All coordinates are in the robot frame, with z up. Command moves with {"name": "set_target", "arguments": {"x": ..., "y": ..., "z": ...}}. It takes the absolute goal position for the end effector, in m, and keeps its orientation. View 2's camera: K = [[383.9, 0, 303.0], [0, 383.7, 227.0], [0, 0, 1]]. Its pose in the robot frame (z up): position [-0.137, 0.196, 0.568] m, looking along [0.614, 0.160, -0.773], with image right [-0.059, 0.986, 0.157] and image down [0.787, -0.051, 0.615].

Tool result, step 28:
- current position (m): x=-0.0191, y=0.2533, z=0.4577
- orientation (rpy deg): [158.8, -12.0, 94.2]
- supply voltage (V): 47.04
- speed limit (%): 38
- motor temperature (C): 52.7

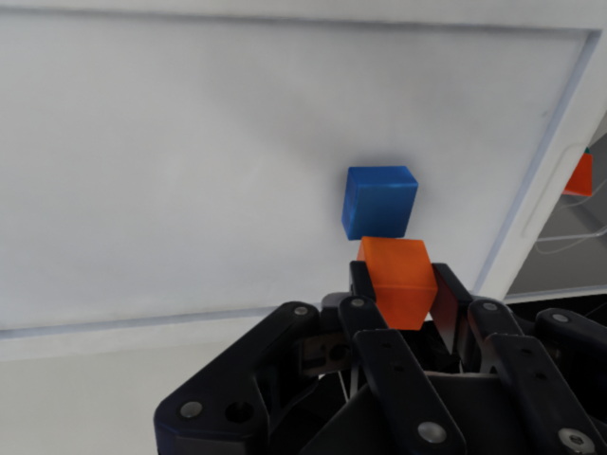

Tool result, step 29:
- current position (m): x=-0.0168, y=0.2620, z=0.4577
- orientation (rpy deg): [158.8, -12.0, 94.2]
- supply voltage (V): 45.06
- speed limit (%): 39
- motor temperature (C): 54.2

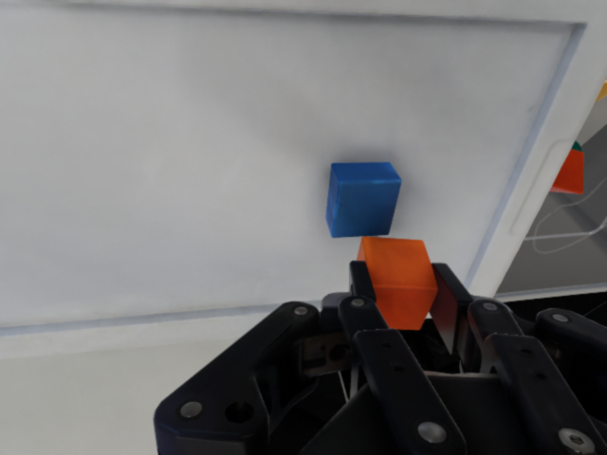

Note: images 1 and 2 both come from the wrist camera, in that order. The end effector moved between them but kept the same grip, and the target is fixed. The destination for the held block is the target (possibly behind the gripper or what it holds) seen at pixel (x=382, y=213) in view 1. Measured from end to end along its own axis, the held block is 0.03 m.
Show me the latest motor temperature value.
54.2 C
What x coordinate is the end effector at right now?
-0.0168
